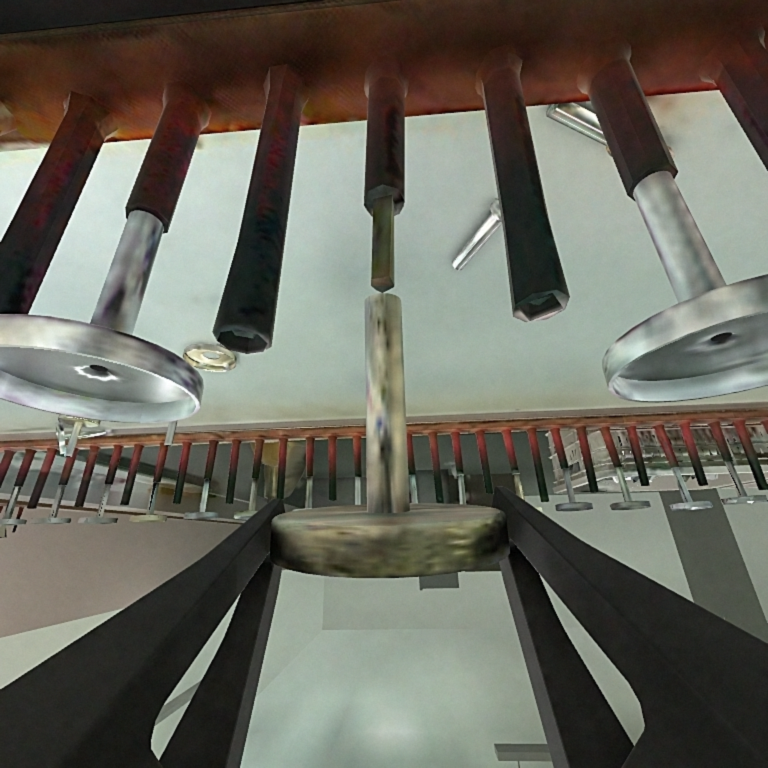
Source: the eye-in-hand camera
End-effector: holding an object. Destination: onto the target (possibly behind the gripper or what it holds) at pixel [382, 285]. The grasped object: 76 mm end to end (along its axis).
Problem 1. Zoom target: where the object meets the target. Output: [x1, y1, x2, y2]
[320, 260, 480, 420]
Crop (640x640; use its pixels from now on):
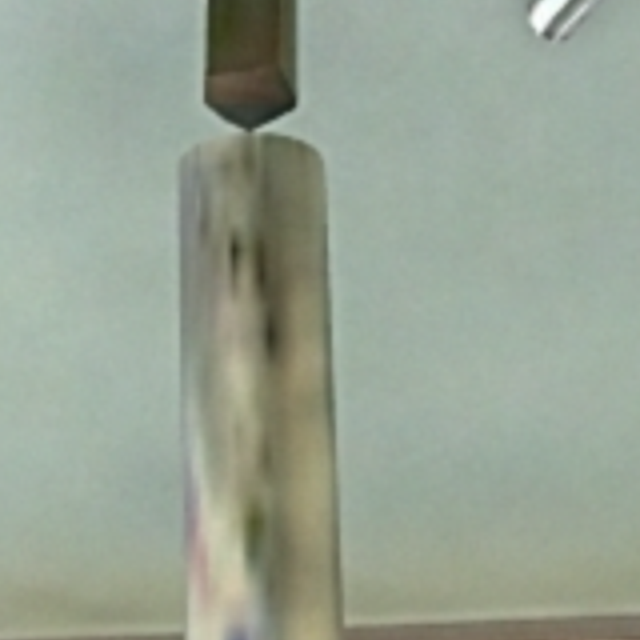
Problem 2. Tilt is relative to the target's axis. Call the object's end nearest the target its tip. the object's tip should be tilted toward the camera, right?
no
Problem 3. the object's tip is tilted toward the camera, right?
yes
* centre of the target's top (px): [251, 101]
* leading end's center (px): [251, 169]
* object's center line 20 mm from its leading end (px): [257, 394]
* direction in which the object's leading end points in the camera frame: [-0.03, -0.97, 0.25]
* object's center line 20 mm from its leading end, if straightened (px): [256, 379]
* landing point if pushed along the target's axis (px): [249, 97]
